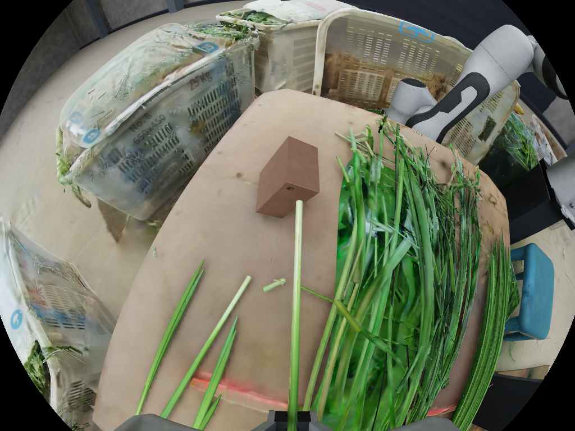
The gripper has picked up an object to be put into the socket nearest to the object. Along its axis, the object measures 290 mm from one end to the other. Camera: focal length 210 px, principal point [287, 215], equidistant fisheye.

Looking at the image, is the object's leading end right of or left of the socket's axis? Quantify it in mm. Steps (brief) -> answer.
Leading end at [299, 200], socket at [290, 188]
Gap along the axis ≈ 10.0 mm
Pushed straight in, it lands at [299, 188]
Its miss has a component of 9.1 px right
Scale that way ≈ 1.31 px/mm
Offset = 9.1 / 1.31 = 6.9 mm
So: 6.9 mm right
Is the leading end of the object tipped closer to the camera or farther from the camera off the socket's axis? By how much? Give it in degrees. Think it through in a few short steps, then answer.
If it were straight, the object would be seen about 63° from end-on
It's seen about 70° from end-on
Its rear end leans 70 - 63 = 7° farther from the camera, so its leading end points closer to the camera
So: 7 deg closer
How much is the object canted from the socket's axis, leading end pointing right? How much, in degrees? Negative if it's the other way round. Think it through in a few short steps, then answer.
Leading end at [299, 200]
50 mm back along its center line: [297, 268]
If it were straight, that would be at [297, 267]
The difference has a component of 0.0 px right
At about 1.48 px/mm, that's 0.0 / 1.48 = 0.0 mm
Its rear end leans asin(0.0 / 50) = 0° that way
So: 0
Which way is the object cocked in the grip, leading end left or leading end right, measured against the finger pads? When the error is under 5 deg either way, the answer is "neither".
neither
